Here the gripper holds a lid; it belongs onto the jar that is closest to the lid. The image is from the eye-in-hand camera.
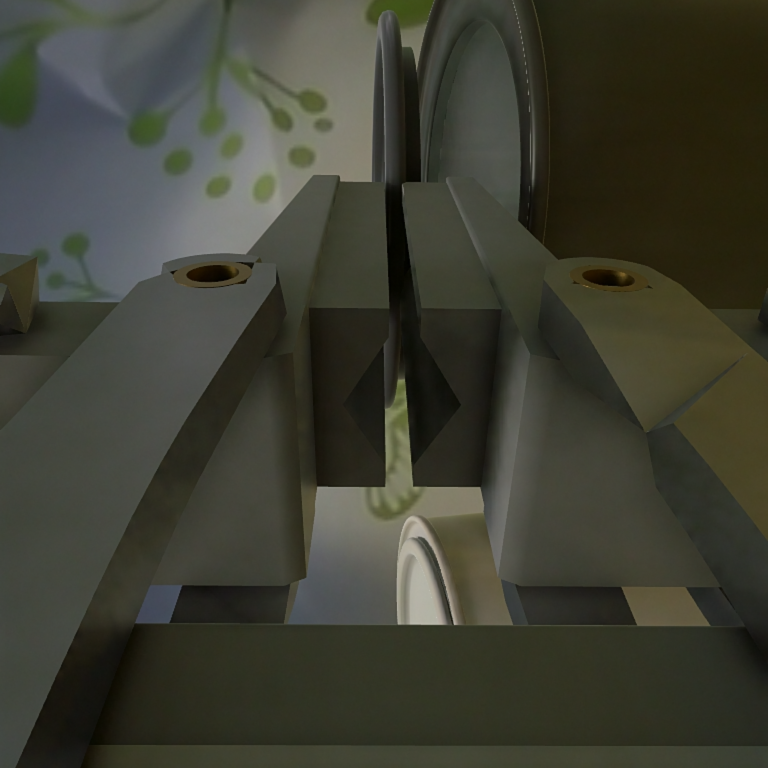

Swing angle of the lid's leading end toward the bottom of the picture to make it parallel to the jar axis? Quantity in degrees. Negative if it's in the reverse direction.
-1
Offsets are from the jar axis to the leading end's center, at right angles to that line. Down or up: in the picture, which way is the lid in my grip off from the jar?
down
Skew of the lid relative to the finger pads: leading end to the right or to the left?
Right
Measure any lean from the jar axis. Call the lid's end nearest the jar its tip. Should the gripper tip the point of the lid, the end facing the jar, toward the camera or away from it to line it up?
Away from it
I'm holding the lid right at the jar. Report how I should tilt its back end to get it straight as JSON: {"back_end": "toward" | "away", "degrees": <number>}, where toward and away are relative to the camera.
{"back_end": "toward", "degrees": 7}
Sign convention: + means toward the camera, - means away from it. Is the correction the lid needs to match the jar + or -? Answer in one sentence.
The correction is -.
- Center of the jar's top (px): (449, 194)
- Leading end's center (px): (404, 222)
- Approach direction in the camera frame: [0.98, -0.06, 0.17]
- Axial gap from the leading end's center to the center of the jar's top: 13.3 mm
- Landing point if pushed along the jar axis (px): (458, 222)
